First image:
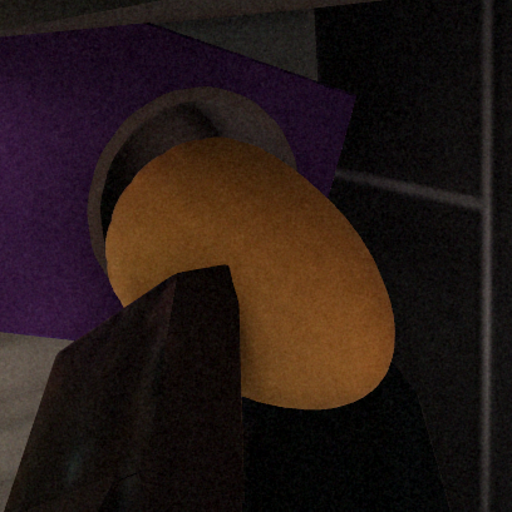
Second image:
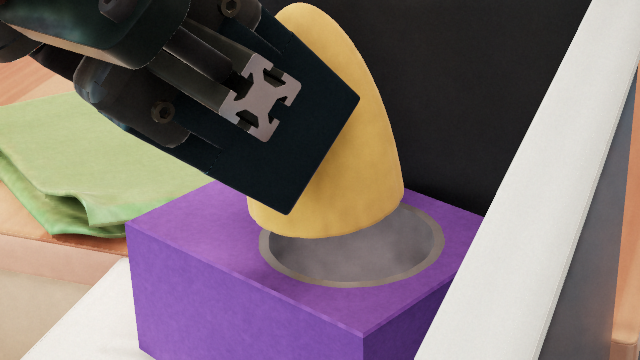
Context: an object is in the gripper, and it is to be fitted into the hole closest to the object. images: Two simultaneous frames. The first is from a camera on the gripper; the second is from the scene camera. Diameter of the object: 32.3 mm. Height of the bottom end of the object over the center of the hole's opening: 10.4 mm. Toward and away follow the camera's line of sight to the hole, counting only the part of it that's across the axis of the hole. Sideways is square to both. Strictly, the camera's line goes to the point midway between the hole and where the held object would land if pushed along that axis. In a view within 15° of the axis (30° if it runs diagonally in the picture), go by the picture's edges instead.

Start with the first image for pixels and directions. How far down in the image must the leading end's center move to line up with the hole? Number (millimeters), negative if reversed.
-5

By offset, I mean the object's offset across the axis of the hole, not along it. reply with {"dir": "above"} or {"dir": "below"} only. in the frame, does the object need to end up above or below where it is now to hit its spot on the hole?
{"dir": "above"}

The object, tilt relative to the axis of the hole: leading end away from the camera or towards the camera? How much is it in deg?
1.2 degrees away

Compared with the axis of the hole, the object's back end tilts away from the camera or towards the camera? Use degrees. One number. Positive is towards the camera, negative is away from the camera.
1.2

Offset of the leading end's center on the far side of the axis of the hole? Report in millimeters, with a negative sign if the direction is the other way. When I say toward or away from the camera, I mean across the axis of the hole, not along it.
-2

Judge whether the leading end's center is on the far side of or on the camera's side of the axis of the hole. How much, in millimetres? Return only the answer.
2 mm to the camera's side
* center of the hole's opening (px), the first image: (200, 205)
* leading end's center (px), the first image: (206, 240)
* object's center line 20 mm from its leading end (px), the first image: (266, 288)
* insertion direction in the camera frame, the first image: [-0.42, -0.19, 0.89]
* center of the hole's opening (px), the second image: (351, 238)
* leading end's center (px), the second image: (326, 198)
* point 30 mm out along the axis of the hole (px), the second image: (348, 108)
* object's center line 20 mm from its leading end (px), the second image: (313, 112)
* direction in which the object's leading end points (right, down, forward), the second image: [0.12, 0.87, 0.49]
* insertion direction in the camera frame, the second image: [0.03, 0.89, 0.45]
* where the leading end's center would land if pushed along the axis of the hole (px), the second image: (327, 241)
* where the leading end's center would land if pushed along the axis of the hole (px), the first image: (178, 226)
